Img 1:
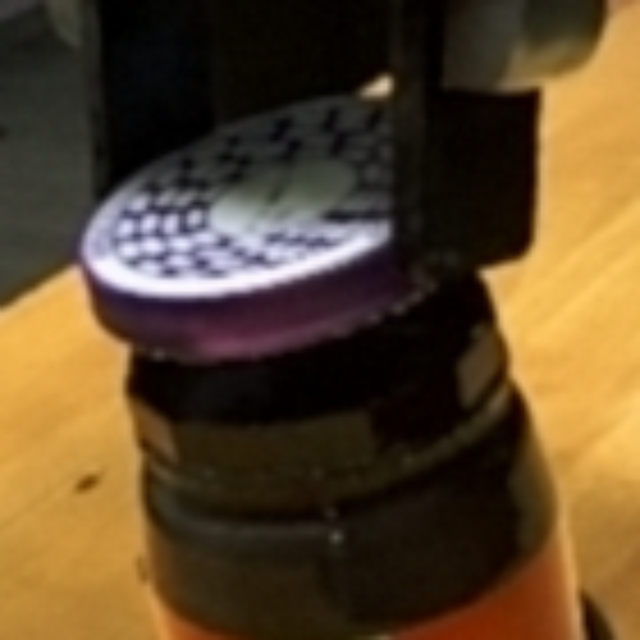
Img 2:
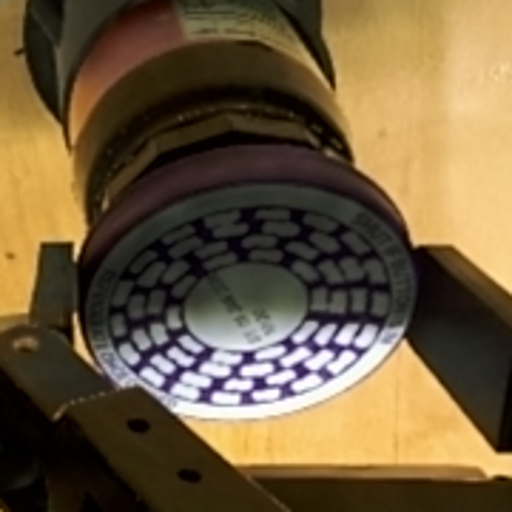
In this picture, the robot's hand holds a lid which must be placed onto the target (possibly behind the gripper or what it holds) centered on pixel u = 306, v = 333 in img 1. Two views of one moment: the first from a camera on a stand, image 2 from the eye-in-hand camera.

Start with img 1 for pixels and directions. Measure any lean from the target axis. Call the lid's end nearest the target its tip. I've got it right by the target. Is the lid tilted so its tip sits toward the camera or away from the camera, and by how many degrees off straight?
Tip away from the camera, 3°

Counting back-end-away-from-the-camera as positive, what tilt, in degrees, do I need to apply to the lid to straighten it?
3 degrees

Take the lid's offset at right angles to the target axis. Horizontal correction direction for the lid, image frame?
left

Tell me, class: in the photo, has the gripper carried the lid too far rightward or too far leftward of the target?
It has carried it too far rightward.

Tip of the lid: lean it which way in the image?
Left

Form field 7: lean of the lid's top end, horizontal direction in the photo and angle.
Left, 4°

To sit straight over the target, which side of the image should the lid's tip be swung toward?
Left

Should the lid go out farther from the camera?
No

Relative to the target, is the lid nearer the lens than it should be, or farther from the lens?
Farther

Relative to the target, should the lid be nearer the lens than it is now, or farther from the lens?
Nearer
